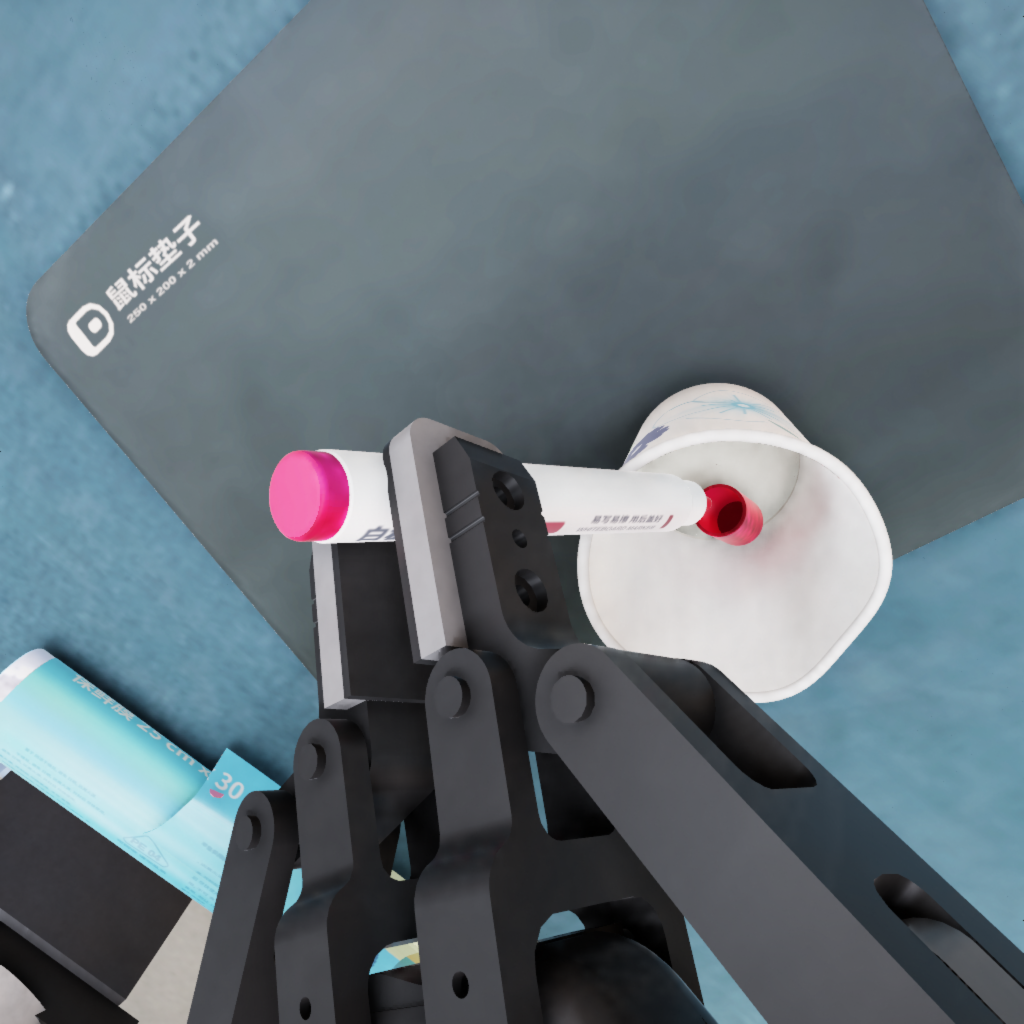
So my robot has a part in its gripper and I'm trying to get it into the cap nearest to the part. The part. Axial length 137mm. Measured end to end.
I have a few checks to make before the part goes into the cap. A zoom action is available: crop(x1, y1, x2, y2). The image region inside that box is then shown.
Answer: crop(630, 440, 770, 580)
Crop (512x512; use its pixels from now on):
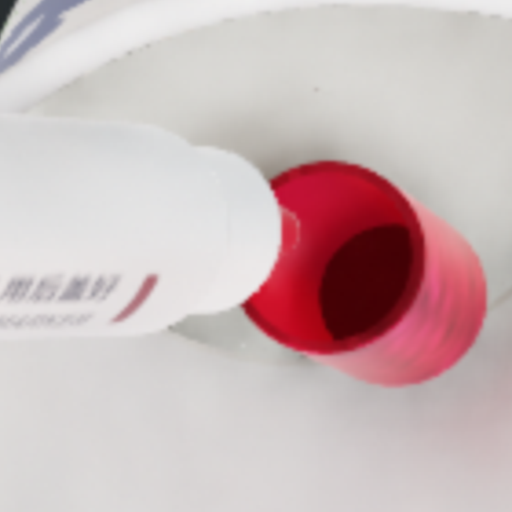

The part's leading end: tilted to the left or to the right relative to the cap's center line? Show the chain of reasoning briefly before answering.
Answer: Leading end at x=282, y=231
30 mm back along its center line: x=90, y=227
If it were straight, that would be at x=183, y=173
The difference has a component of 98.6 px to the left
At about 14.77 px/mm, that's 98.6 / 14.77 = 6.7 mm
Its rear end leans asin(6.7 / 30) = 13° that way, so its leading end points to the right
=> right

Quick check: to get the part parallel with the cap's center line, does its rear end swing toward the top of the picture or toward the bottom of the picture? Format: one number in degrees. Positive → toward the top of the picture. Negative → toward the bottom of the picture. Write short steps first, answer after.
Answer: Leading end at x=282, y=231
30 mm back along its center line: x=90, y=227
If it were straight, that would be at x=183, y=173
The difference has a component of 45.5 px toward the bottom of the picture
At about 14.81 px/mm, that's 45.5 / 14.81 = 3.1 mm
Its rear end leans asin(3.1 / 30) = 6° that way, so its leading end points toward the top of the picture
=> 6

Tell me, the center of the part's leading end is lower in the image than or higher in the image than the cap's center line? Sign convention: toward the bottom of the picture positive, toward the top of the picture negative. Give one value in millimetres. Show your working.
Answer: Leading end at x=282, y=231, cap at x=325, y=256
Gap along the axis ≈ 15.1 mm
Pushed straight in, it lands at x=323, y=255
Its miss has a component of 1.0 px toward the top of the picture
Scale that way ≈ 12.41 px/mm
Offset = 1.0 / 12.41 = 0.1 mm
=> -0.1
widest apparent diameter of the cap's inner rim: 173 px
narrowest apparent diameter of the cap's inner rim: 167 px
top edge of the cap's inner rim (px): x=322, y=172
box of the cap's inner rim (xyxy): [240, 173, 411, 341]
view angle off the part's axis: 25°
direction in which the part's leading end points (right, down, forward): [0.62, 0.00, 0.78]
